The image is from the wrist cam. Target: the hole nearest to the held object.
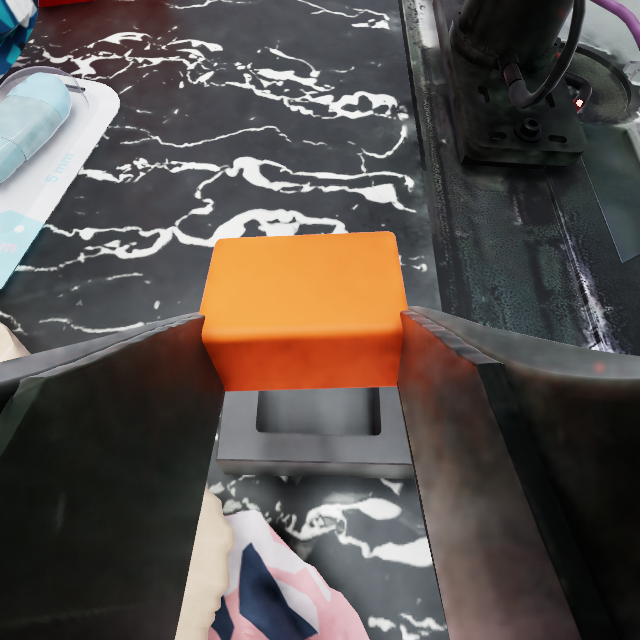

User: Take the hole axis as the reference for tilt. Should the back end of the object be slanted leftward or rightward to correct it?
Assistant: It should be slanted rightward.

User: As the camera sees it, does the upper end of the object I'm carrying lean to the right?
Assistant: No

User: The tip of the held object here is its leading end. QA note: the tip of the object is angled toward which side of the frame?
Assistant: Right

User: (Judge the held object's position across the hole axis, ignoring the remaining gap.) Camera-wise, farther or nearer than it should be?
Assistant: Nearer

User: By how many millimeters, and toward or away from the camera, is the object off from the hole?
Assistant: 7.8 mm toward the camera.

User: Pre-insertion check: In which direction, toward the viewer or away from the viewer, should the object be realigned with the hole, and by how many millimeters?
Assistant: Away from the viewer, 7.8 mm

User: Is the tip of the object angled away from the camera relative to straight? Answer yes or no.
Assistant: no

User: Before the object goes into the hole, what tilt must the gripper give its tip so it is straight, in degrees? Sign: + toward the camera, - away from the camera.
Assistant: -11°

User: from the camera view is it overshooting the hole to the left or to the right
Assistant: to the left
